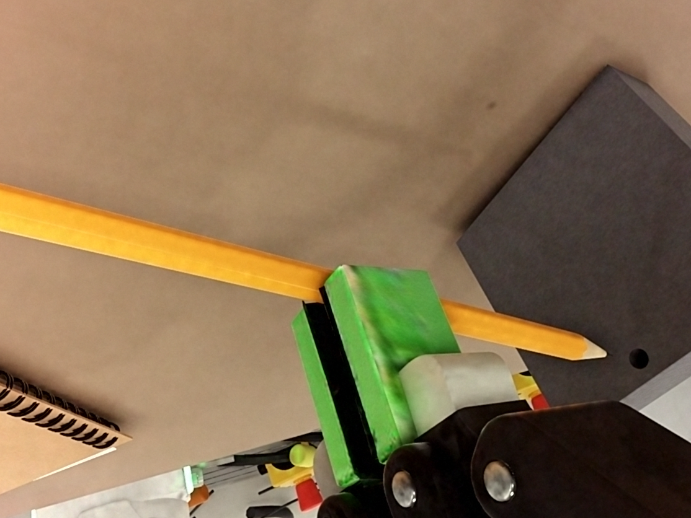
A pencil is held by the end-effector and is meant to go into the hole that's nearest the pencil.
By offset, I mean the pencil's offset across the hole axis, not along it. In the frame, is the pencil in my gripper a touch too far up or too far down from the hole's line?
up

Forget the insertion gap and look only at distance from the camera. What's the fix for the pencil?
Move it toward the camera.

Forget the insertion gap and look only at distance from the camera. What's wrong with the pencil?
Too far from the camera.

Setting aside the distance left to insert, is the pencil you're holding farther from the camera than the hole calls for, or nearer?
Farther

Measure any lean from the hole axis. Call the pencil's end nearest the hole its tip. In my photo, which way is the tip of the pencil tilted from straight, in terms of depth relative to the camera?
Toward the camera

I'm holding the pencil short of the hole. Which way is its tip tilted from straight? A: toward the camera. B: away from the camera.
A

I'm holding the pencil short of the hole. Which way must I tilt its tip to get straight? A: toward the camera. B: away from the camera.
B

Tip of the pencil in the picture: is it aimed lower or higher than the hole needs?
lower

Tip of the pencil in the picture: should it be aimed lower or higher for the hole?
higher

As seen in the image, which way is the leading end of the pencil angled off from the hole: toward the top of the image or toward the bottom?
bottom
